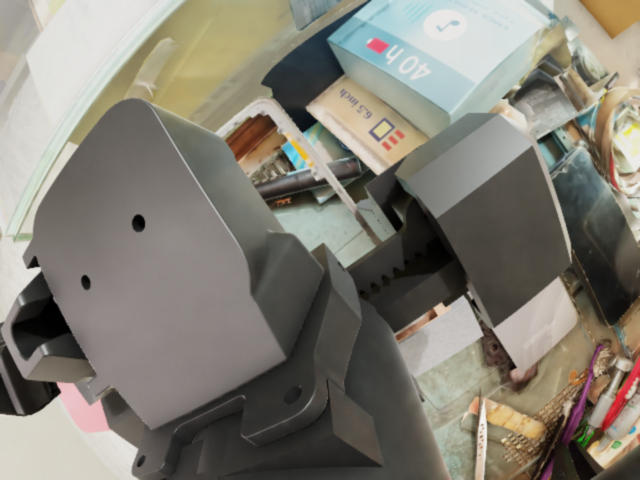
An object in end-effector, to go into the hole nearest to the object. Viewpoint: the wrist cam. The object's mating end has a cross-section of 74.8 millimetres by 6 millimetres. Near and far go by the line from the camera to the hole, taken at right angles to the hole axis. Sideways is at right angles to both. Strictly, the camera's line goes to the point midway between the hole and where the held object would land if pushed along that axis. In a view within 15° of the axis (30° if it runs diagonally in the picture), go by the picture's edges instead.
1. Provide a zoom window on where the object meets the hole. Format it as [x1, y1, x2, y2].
[250, 190, 510, 450]
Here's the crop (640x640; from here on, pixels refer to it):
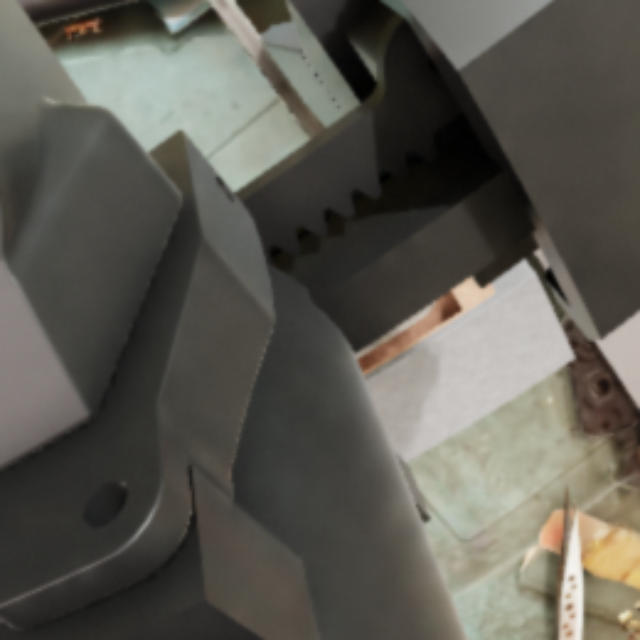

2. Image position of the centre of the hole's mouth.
[330, 374]

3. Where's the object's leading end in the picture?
[325, 370]

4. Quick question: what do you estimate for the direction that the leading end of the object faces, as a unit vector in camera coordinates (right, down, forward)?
[0.60, 0.73, 0.34]

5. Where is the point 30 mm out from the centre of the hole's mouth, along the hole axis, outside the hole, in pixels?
[276, 309]

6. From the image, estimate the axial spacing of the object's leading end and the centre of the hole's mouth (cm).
0.2 cm

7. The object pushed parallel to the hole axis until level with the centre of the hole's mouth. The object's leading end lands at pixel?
[329, 375]

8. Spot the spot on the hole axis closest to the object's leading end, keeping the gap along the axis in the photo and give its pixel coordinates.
[326, 369]

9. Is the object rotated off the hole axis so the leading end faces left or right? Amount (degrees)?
right, 1°

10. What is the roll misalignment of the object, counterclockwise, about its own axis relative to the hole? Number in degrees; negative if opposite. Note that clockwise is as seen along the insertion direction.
-1

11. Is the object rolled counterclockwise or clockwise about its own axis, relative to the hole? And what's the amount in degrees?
clockwise, 1°

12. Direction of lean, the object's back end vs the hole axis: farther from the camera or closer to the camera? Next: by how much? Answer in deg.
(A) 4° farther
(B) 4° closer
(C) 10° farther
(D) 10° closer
A

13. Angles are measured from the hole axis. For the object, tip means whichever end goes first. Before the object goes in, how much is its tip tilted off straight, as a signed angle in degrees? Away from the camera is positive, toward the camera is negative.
-4°
